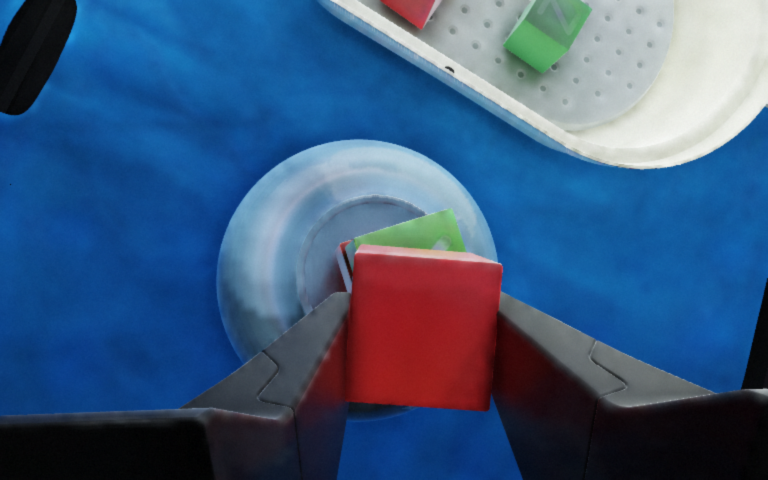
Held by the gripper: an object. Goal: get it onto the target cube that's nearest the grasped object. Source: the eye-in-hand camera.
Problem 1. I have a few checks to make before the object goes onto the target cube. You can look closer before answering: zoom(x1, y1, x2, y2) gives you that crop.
zoom(270, 130, 620, 480)
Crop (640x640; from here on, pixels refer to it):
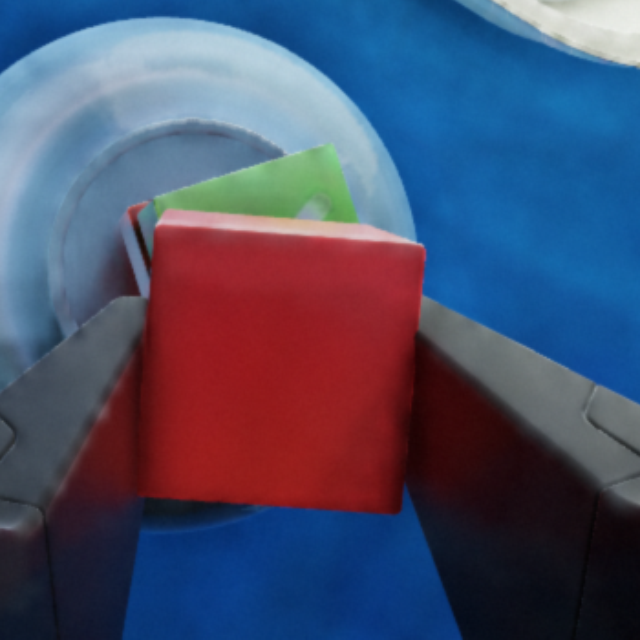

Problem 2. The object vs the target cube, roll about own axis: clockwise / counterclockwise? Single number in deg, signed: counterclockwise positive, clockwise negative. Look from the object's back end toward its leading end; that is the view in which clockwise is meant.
-22

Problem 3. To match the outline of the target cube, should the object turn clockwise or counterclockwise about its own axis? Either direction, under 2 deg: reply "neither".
Counterclockwise

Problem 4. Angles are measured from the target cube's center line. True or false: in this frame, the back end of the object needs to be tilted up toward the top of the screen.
True

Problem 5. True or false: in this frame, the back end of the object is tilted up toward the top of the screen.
False

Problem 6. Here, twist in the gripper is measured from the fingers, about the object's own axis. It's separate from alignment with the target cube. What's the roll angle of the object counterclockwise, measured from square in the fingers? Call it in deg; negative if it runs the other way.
-6

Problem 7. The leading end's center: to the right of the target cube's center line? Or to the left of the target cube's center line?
Left

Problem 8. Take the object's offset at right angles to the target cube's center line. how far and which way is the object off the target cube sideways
4 mm left

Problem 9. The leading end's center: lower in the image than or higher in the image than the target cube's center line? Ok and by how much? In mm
Lower, 8 mm

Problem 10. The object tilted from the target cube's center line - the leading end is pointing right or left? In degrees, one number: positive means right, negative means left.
8

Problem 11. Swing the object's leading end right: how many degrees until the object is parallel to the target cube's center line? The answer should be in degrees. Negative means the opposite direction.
-8
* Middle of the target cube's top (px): (276, 264)
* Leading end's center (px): (259, 321)
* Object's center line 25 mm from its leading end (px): (276, 362)
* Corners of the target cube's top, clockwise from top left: (151, 198), (334, 140), (397, 327), (215, 394)
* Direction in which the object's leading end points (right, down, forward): [-0.02, -0.05, 1.00]

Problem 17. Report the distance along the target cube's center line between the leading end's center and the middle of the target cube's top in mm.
Unclear from nearly end-on: roughly 0 to 11 mm. A look from the side would settle it.
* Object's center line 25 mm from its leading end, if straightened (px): (307, 330)
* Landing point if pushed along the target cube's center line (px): (252, 319)
